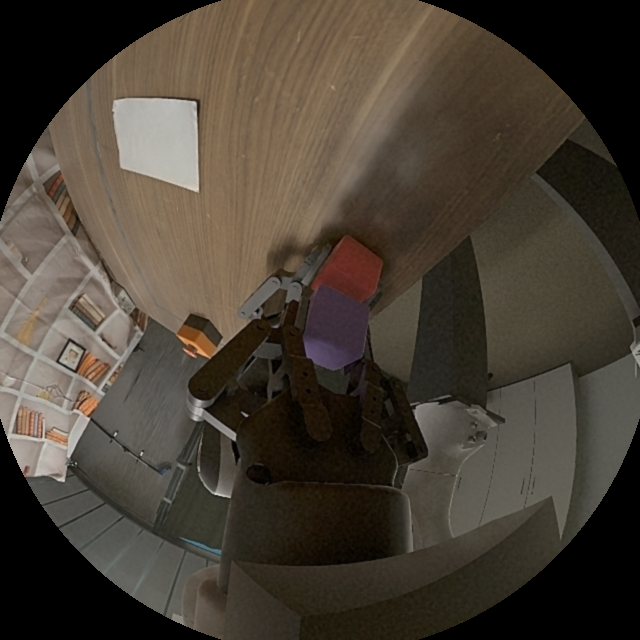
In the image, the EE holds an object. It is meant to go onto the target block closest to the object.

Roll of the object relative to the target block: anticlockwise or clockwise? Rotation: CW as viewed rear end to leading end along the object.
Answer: anticlockwise

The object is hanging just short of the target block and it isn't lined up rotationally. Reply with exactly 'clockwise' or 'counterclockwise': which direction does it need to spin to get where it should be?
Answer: clockwise

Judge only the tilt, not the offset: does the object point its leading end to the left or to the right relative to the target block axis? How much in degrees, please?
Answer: 6.4 deg left
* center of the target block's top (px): [340, 291]
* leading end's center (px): [334, 306]
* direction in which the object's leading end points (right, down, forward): [0.24, -0.82, 0.51]
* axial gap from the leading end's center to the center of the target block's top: 17.3 mm
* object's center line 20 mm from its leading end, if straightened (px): [325, 327]
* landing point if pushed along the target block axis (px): [340, 290]
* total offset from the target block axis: 0.2 mm
